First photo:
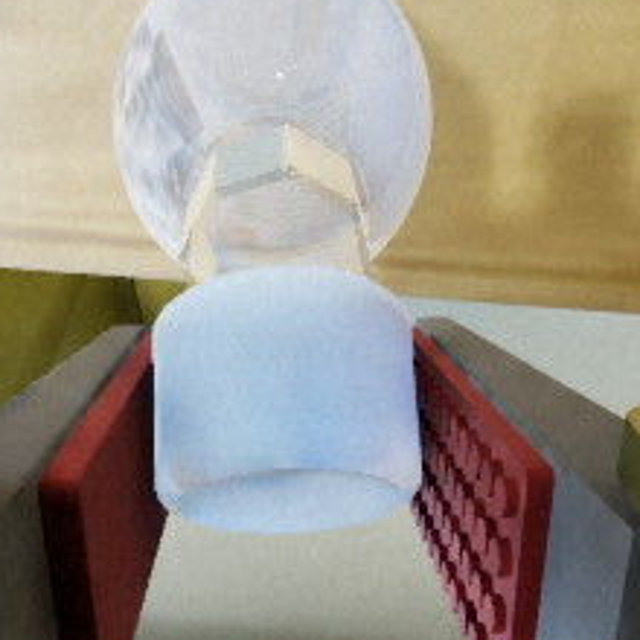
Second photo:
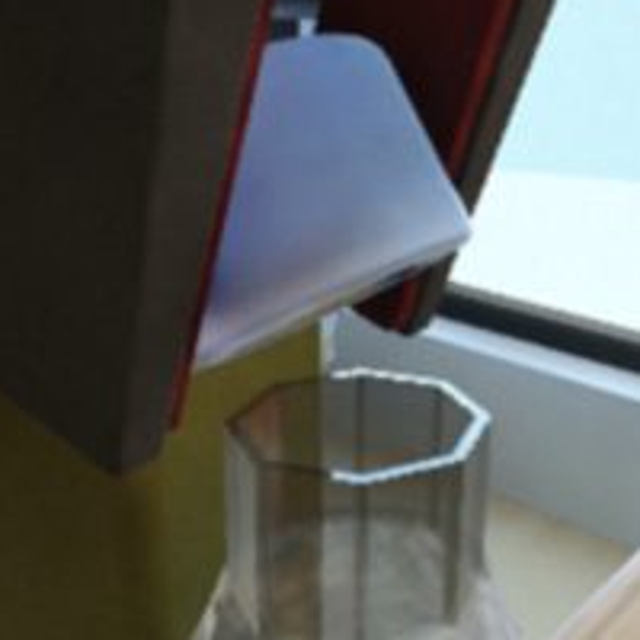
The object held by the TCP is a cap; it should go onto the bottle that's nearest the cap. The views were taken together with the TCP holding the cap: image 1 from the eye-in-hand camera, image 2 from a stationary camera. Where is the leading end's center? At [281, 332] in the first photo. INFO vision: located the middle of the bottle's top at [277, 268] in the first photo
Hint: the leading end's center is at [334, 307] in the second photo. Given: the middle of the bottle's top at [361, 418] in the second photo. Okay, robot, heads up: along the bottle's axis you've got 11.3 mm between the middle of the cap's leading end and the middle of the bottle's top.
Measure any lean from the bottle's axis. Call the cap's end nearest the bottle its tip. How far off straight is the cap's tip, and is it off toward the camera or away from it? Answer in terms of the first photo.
33°, toward the camera
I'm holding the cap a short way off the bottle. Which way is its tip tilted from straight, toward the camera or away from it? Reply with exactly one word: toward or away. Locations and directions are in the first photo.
toward
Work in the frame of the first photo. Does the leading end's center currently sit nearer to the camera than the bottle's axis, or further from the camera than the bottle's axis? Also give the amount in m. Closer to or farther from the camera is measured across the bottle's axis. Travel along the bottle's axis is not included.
0.003 m further
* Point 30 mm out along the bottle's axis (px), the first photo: [280, 390]
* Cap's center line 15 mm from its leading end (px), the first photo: [286, 444]
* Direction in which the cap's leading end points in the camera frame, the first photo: [-0.04, -0.96, 0.29]
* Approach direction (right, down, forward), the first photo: [0.00, -0.64, 0.76]
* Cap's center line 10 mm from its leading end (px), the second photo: [290, 216]
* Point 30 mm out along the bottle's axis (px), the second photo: [367, 122]
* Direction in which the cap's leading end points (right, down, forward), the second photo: [0.43, 0.90, 0.03]
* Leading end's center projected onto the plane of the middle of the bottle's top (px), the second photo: [333, 411]
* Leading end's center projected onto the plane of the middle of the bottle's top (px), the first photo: [280, 292]
